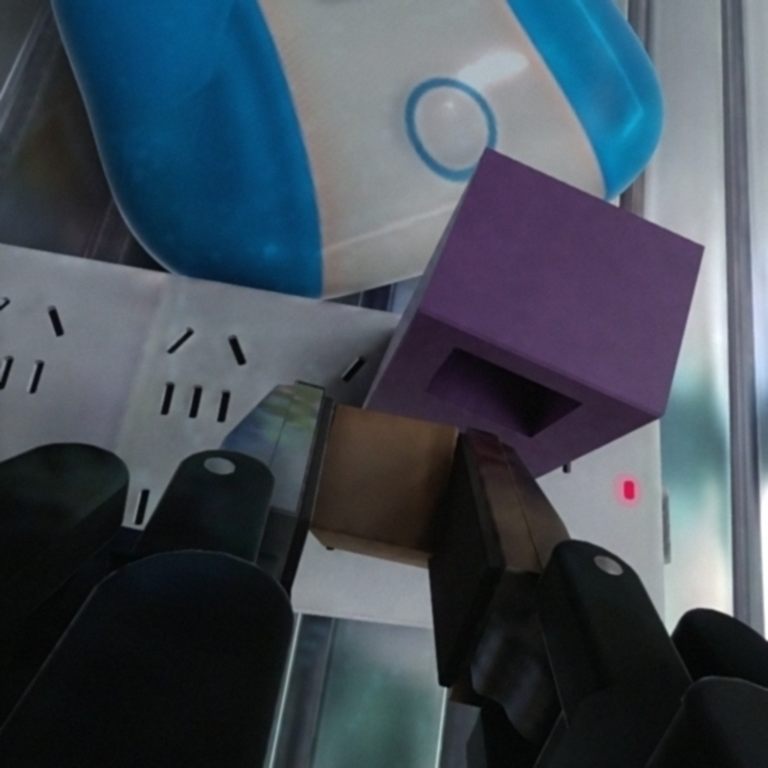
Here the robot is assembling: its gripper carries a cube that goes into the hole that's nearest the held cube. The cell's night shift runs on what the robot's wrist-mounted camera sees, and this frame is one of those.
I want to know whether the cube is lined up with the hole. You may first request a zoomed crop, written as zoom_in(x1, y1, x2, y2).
zoom_in(200, 180, 620, 600)
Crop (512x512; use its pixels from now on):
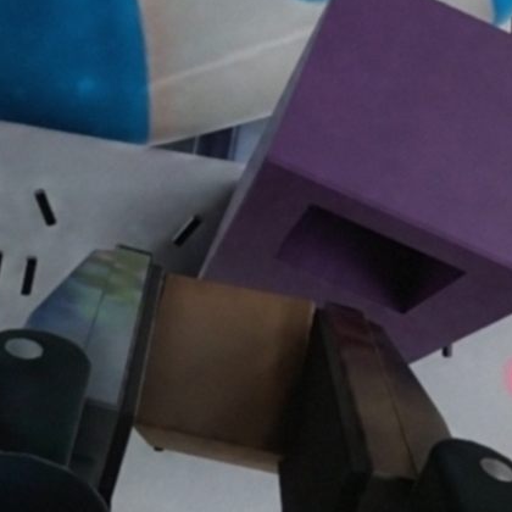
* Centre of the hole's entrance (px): [361, 264]
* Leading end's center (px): [242, 309]
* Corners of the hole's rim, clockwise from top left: [311, 203], [468, 272], [403, 314], [271, 256]
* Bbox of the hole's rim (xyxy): [271, 203, 468, 314]
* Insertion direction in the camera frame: [0.36, -0.86, 0.36]
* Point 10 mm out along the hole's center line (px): [338, 331]
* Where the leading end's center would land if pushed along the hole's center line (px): [266, 247]

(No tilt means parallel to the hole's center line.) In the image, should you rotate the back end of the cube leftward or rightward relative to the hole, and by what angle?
Leftward, 9°

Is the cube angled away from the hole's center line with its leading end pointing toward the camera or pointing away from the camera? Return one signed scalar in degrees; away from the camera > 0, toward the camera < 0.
-1

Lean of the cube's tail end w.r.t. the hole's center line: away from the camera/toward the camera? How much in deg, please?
Away, 1°

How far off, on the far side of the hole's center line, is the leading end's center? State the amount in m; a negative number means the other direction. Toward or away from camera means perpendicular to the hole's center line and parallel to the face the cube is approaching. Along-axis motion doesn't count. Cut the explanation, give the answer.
0.0062

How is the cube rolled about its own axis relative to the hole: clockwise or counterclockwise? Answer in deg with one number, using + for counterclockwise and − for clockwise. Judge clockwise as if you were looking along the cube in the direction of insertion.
14

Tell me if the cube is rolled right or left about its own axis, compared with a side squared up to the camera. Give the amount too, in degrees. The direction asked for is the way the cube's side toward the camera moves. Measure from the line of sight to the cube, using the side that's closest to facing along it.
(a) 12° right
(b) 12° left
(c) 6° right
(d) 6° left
d

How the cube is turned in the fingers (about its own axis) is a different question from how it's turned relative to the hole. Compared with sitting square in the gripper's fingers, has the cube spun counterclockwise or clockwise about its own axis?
Counterclockwise
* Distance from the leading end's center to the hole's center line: 0.0143 m
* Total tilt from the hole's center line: 9°
